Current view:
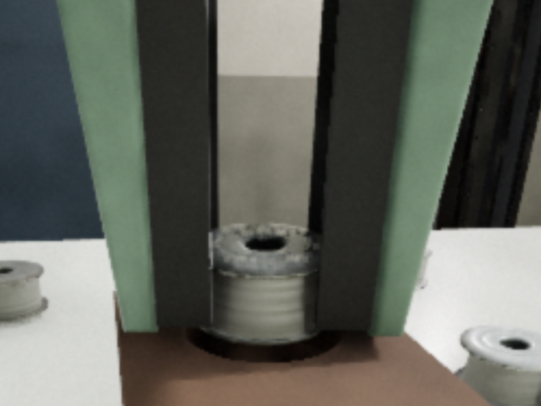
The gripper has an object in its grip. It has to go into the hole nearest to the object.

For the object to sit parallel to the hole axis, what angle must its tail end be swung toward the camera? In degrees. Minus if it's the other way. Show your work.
If it were straight, the object would be seen about 68° from end-on
It's seen about 63° from end-on
Its tail end leans 68 - 63 = 5° toward the camera, so its leading end points away from the camera
=> -5
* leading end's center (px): x=262, y=314
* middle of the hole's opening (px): x=263, y=326
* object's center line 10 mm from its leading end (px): x=263, y=254
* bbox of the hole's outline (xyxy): [183, 299, 342, 362]
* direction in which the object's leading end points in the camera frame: [-0.02, 0.87, 0.50]
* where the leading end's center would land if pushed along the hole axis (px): x=261, y=323
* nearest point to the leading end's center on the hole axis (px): x=263, y=318
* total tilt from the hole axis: 5°
